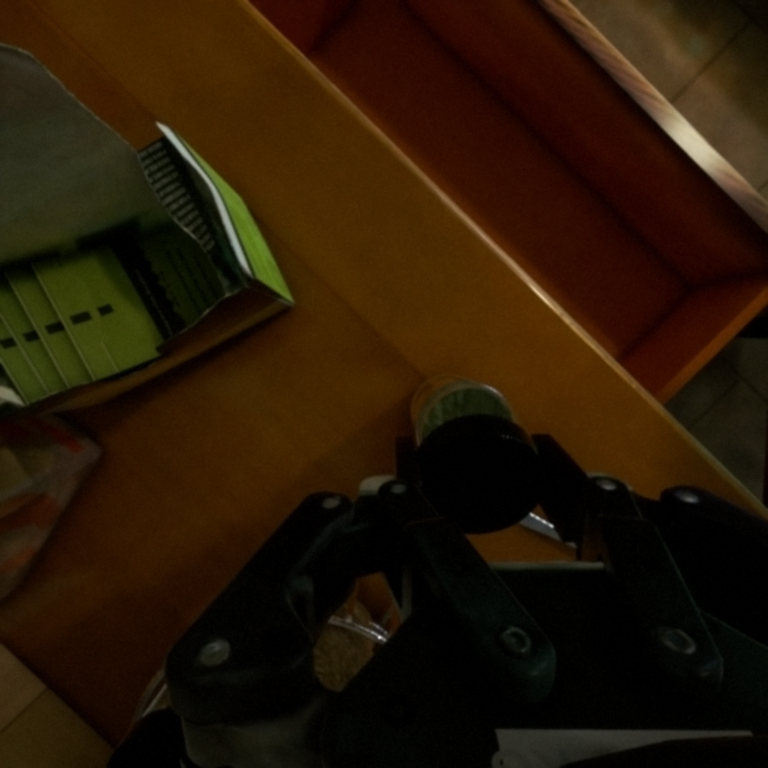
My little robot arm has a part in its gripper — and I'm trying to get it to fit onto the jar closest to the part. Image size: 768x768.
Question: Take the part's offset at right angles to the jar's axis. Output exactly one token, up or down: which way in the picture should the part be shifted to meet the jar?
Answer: up
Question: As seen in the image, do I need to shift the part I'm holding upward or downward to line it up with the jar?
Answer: upward
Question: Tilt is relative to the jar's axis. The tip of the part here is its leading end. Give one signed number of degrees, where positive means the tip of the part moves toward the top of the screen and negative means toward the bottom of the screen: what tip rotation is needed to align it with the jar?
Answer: -25
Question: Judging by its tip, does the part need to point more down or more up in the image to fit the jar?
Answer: down
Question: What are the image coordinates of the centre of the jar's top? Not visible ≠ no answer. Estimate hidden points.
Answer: (468, 432)
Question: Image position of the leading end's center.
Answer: (474, 465)
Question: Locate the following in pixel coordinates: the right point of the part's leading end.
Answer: (536, 465)
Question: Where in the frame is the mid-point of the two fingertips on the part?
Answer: (470, 459)
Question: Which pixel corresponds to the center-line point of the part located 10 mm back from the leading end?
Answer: (479, 484)
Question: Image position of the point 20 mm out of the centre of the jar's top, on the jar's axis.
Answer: (476, 442)
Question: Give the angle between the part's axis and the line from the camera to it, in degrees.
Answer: 40 deg
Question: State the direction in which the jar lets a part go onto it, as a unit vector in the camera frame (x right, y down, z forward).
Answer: [0.03, -0.06, 1.00]
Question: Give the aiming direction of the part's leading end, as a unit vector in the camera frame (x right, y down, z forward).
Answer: [0.01, -0.48, 0.88]
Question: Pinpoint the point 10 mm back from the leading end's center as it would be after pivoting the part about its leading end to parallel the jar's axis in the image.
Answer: (479, 472)
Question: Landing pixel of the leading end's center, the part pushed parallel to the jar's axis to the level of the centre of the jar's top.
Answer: (465, 452)
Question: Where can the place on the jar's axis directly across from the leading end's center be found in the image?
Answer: (477, 443)
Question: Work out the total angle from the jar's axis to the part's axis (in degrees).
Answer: 25 deg
